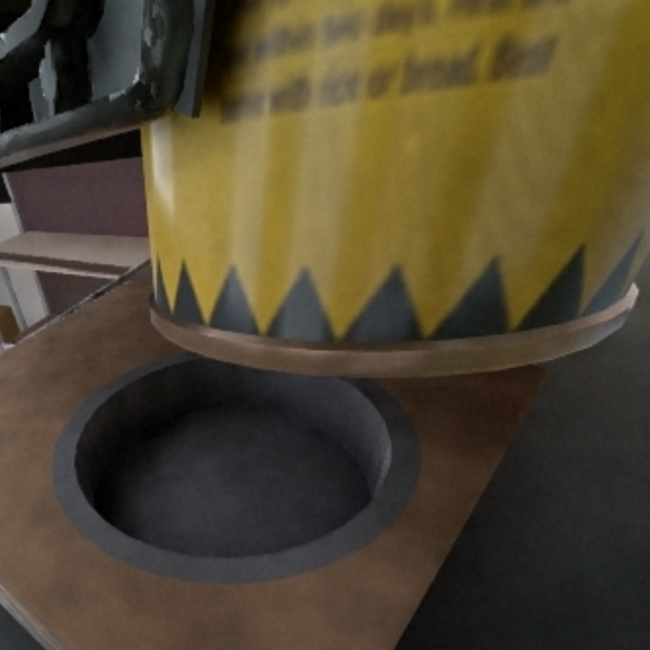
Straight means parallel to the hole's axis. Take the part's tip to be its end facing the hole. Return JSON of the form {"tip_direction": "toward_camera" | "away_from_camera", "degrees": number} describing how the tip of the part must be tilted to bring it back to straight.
{"tip_direction": "away_from_camera", "degrees": 9}

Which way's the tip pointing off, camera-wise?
Toward the camera.

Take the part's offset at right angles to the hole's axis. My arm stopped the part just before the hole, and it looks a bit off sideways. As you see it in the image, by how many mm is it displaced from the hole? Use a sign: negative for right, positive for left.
-17.5 mm

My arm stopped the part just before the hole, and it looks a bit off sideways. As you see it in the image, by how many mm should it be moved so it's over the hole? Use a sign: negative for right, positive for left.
+17.5 mm
